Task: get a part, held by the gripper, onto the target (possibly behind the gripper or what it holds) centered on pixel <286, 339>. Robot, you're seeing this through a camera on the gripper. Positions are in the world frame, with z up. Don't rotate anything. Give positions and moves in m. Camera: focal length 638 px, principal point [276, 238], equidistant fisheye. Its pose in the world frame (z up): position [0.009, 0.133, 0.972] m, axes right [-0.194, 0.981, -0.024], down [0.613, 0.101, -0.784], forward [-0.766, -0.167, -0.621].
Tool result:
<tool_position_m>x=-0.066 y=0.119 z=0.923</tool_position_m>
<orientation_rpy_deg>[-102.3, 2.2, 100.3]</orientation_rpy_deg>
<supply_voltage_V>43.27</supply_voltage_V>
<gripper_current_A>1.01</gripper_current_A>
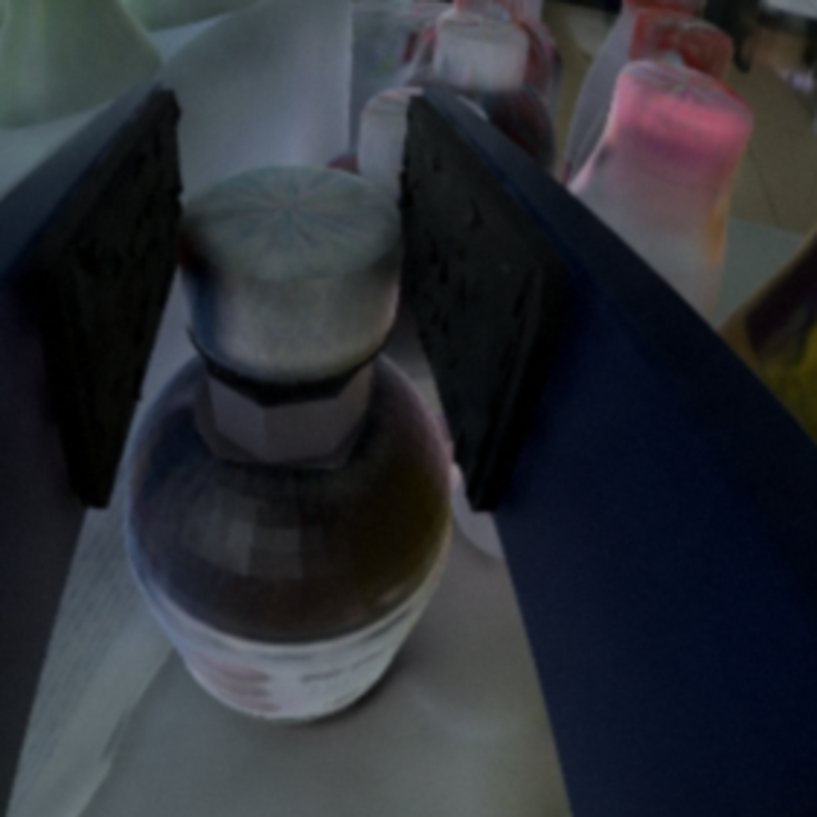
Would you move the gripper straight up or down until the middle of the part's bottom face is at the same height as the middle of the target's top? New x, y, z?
x=-0.066 y=0.119 z=0.921
